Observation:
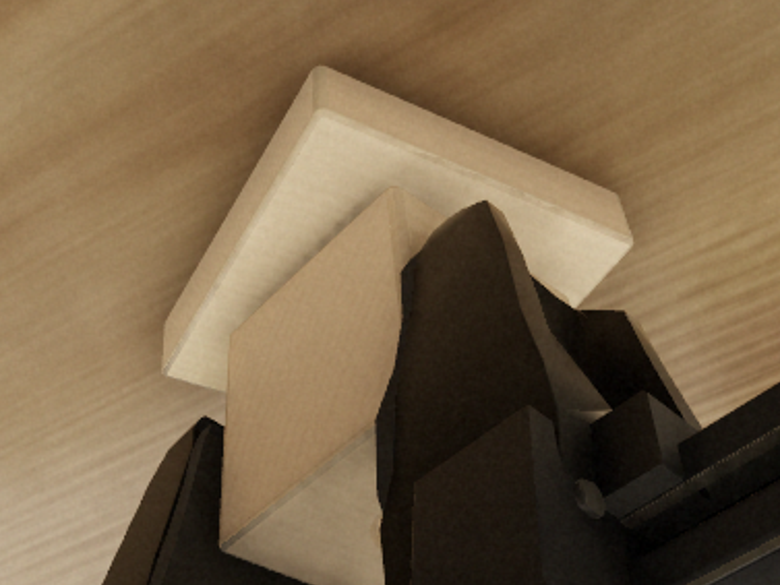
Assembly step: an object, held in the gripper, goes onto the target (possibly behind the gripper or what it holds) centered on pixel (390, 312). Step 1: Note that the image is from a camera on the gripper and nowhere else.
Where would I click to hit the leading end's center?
[399, 318]
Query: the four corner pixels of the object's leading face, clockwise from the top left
[224, 337], [392, 180], [572, 298], [403, 426]
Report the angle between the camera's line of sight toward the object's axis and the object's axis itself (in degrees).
46
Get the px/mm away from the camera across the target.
5.6
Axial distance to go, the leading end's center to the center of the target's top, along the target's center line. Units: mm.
3.1 mm
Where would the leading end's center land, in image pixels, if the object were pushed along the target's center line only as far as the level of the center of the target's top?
[396, 300]
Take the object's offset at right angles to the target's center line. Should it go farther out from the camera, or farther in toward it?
Farther out from the camera, 1.9 mm.
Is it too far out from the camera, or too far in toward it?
Too far in toward the camera, 1.9 mm.
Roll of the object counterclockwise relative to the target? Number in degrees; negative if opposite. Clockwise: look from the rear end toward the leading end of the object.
-12
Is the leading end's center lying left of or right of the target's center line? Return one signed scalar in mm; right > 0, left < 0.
0.9
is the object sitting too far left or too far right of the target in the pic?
too far right
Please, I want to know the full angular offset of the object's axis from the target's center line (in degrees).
0
